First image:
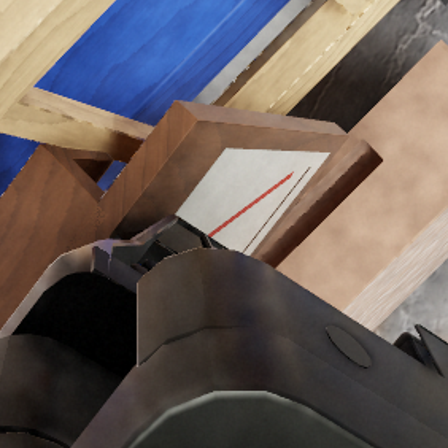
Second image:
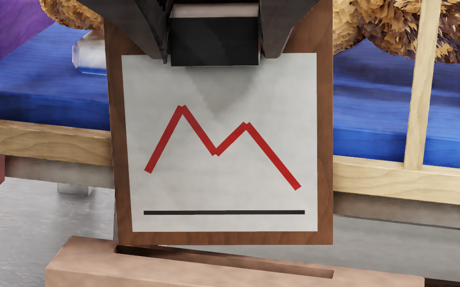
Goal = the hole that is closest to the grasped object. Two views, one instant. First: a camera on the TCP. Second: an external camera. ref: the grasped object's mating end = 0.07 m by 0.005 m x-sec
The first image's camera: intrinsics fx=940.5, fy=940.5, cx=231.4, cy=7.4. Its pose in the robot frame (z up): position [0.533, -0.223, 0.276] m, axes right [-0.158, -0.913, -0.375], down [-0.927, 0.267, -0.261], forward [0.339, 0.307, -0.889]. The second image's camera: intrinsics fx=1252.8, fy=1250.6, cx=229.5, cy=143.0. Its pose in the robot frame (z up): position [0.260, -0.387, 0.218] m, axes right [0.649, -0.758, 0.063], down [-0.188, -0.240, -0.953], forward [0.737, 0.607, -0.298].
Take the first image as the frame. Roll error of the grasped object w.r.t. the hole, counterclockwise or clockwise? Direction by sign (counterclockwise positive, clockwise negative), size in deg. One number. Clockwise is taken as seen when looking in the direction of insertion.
6
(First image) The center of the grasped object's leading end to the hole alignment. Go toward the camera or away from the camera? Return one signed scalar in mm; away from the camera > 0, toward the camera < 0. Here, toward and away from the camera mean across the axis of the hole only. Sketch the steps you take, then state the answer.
The first image: leading end at (250, 245), hole at (265, 256)
The second image: leading end at (225, 242), hole at (222, 261)
Let g be the gap along the axis, d the offset away from the first image's camera, and s the offset downward in the first image
s ≈ -2.0 mm
In the first image it looks 3.8 mm out along the axis: 0.34 g + 0.94 d + 0.01 s = 3.8
In the second image it looks 6.4 mm out along the axis: 0.92 g + 0.31 d - 0.22 s = 6.4
Solving: g = 5.8 mm, d = 2.0 mm
Answer: -2.0
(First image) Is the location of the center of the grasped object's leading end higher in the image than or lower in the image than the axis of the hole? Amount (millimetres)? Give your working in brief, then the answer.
Leading end at (250, 245), hole at (265, 256)
Gap along the axis ≈ 5.7 mm
Pushed straight in, it lands at (258, 246)
Its miss has a component of 8.9 px up in the image
Scale that way ≈ 4.34 px/mm
Offset = 8.9 / 4.34 = 2.1 mm
Answer: higher, 2.1 mm
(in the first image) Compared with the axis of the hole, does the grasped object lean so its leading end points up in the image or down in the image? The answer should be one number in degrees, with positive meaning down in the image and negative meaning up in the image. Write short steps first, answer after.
Leading end at (250, 245)
10 mm back along its center line: (233, 249)
If it were straight, that would be at (234, 244)
The difference has a component of 5.1 px down in the image
At about 4.62 px/mm, that's 5.1 / 4.62 = 1.1 mm
Its rear end leans asin(1.1 / 10) = 6° that way, so its leading end points up in the image
Answer: -6
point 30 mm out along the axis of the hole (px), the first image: (216, 252)
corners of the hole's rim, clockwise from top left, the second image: (117, 244), (334, 270), (332, 278), (112, 252)
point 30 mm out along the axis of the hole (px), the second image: (228, 174)
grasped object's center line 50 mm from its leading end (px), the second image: (220, 97)
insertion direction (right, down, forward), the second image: [-0.06, 0.95, 0.30]
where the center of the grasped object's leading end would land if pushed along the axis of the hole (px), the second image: (224, 258)
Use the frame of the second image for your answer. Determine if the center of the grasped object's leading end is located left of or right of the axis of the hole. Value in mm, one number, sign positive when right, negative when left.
0.5
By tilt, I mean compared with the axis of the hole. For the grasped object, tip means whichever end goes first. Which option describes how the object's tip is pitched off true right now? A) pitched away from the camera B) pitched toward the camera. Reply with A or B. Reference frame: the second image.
A
